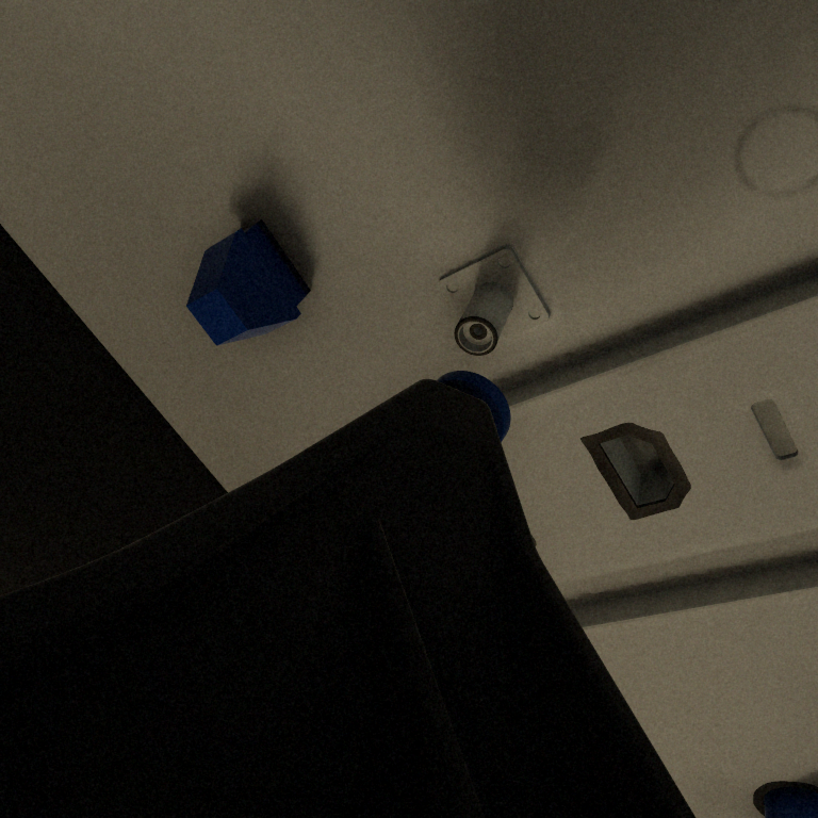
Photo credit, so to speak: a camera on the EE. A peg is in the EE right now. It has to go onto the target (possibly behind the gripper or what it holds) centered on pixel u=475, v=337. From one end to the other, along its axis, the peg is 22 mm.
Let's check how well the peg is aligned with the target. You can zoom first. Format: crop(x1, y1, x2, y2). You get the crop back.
crop(360, 260, 590, 490)
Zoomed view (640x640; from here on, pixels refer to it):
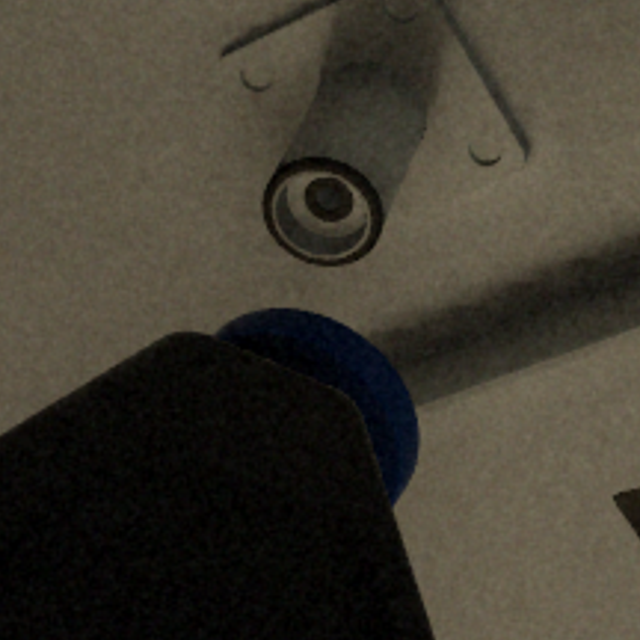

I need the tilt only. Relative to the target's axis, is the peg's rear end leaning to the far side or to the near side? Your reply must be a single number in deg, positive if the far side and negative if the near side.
-3

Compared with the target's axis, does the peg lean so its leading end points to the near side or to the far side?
far side

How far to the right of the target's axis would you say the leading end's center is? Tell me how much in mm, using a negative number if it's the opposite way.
4.3

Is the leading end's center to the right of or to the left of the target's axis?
right

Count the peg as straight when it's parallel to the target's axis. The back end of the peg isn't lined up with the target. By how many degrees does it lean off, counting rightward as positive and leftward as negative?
-10°

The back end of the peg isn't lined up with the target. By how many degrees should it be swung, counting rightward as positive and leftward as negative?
+10°
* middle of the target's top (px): (320, 215)
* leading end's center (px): (304, 417)
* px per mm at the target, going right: 14.8
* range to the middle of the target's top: 14.7 cm
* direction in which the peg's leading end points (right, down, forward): [0.43, -0.45, 0.78]
